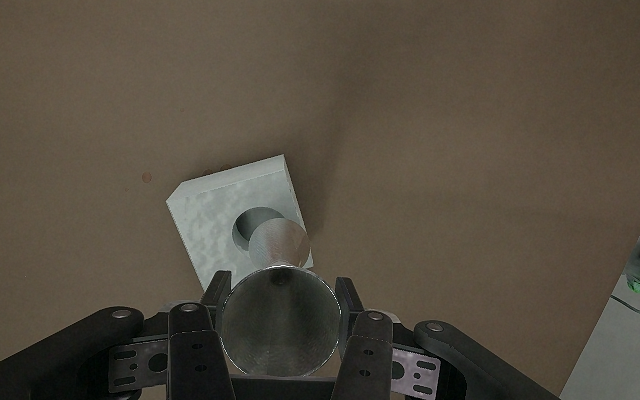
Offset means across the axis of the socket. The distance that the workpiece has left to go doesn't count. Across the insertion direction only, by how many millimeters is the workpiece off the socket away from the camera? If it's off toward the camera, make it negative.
-1.5 mm
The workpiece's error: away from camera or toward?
Toward the camera.
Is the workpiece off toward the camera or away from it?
toward
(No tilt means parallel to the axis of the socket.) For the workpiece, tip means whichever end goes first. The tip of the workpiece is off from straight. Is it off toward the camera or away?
away
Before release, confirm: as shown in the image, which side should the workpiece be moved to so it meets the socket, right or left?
Left
